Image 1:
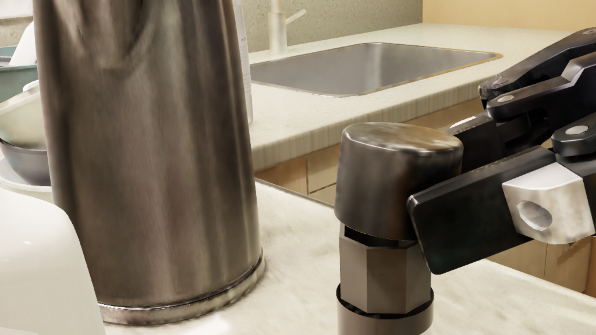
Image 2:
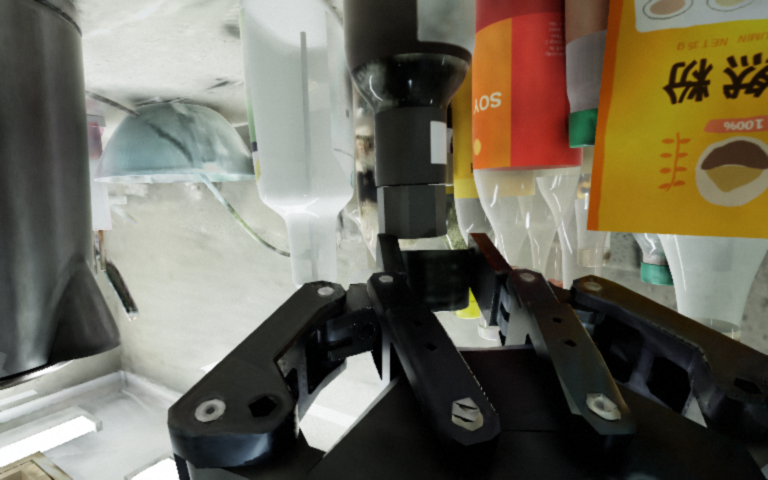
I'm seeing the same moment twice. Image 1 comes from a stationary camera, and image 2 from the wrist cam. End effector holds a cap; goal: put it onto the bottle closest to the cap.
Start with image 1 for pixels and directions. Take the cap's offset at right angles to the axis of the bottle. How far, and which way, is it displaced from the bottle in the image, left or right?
2.3 mm right

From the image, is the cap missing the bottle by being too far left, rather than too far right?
No

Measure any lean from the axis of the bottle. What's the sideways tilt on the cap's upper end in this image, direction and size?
Right, 7°

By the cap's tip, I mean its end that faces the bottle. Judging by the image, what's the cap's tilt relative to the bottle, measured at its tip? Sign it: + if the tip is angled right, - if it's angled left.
-7°

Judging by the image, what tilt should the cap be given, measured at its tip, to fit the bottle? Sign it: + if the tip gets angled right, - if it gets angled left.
7°

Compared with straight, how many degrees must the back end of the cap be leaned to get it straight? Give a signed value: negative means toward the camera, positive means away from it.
-3°

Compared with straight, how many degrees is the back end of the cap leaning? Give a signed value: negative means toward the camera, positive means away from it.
+3°

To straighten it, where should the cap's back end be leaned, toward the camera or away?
It should be leaned toward the camera.

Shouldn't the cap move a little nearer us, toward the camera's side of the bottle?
No
